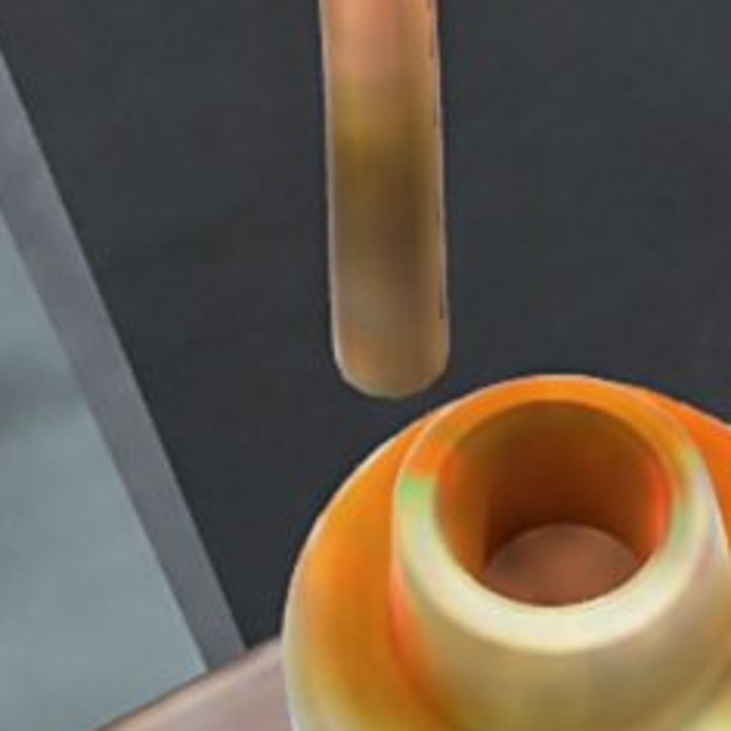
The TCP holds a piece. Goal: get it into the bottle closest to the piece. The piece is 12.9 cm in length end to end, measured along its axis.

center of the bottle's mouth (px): (551, 503)
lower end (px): (394, 360)
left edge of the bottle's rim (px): (438, 523)
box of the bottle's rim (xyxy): [438, 404, 666, 606]
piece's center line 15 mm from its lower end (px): (361, 204)
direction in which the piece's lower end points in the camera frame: [0.12, 0.64, 0.76]
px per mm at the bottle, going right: 15.6
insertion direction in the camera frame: [0.12, 0.58, 0.81]
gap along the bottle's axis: 1.33 cm
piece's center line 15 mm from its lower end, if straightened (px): (362, 221)
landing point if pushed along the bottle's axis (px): (418, 464)

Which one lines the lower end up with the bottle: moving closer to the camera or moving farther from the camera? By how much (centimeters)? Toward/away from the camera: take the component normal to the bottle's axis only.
0.45 cm closer

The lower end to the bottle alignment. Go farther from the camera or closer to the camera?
closer

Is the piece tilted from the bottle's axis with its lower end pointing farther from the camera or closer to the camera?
closer

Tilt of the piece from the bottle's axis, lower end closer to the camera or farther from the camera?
closer
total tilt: 5 degrees
